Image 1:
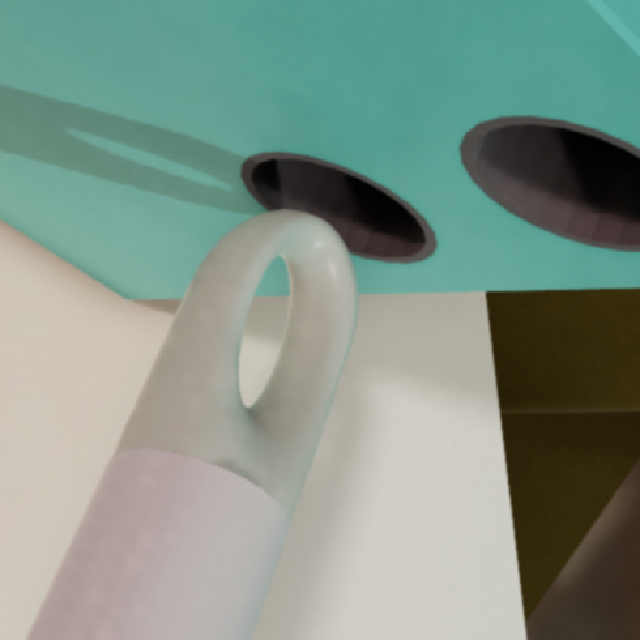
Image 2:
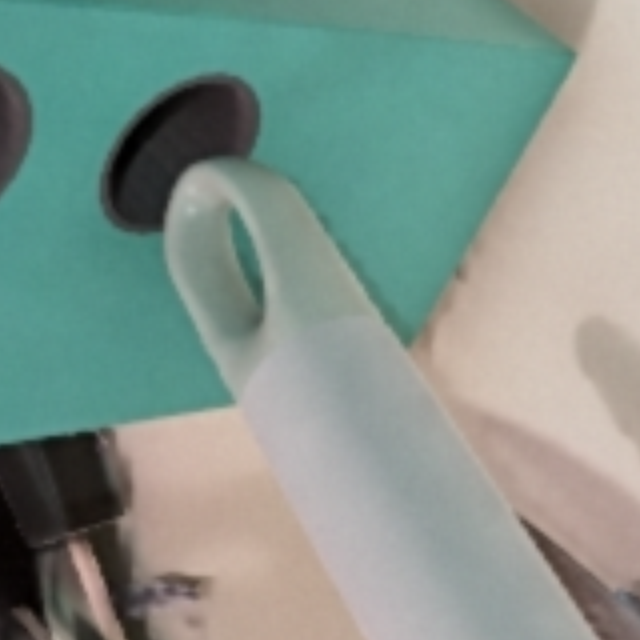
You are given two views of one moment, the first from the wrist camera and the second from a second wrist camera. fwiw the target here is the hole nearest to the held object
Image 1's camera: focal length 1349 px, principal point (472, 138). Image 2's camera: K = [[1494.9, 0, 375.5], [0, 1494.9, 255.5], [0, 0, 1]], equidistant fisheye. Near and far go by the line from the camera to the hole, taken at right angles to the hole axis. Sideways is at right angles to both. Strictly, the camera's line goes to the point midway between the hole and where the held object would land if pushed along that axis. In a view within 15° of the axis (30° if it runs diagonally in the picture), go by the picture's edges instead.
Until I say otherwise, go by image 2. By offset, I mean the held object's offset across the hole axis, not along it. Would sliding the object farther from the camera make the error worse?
Yes
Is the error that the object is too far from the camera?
Yes
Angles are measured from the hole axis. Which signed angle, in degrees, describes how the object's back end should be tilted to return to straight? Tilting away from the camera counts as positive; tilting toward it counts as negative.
+8°
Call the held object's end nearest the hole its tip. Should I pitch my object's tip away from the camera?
No.
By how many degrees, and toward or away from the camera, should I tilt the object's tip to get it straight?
8 degrees, toward the camera.
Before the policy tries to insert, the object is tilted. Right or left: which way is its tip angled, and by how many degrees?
Right, 10 degrees
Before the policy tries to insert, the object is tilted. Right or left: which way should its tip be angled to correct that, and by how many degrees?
Left, 10 degrees
